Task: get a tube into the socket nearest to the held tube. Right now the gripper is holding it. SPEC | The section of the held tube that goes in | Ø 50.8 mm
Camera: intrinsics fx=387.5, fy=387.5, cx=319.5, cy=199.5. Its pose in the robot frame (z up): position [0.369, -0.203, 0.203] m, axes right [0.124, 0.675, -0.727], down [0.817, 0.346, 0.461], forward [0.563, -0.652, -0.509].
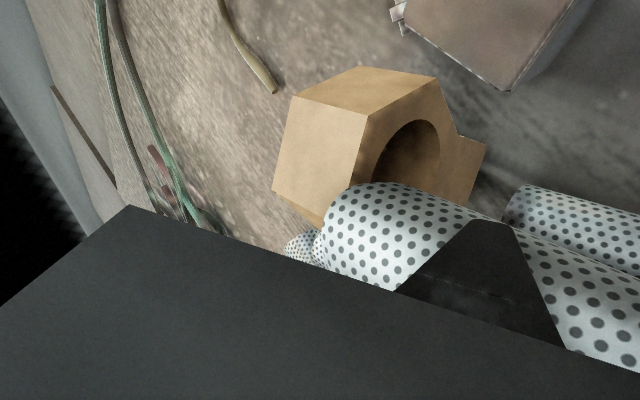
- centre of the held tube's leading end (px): (358, 230)
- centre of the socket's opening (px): (407, 177)
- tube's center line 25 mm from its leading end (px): (407, 258)
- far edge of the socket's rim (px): (430, 191)
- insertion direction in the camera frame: [-0.67, -0.35, 0.65]
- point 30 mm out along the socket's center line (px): (467, 199)
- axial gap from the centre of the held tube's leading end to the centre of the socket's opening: 3 mm
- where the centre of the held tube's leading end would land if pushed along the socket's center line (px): (353, 227)

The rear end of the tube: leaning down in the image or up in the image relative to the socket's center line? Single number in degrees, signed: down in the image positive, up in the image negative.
1

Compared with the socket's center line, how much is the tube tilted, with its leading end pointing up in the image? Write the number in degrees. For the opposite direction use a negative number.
1

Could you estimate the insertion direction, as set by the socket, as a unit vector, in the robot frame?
[0.00, -1.00, 0.00]

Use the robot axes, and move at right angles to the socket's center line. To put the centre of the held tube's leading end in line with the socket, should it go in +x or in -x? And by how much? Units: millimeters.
-x, 6 mm

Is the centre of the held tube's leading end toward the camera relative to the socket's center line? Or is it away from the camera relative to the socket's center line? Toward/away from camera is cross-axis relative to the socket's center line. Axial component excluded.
toward

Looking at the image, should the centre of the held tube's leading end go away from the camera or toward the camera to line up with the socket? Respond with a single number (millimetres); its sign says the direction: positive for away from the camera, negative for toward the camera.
23

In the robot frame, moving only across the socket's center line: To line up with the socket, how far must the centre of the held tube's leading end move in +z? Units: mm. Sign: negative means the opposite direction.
-37

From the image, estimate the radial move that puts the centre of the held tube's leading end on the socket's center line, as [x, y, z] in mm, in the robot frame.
[-6.3, 0.0, -36.9]

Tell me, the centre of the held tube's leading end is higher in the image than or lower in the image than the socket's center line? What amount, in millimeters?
lower, 30 mm
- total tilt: 1 deg
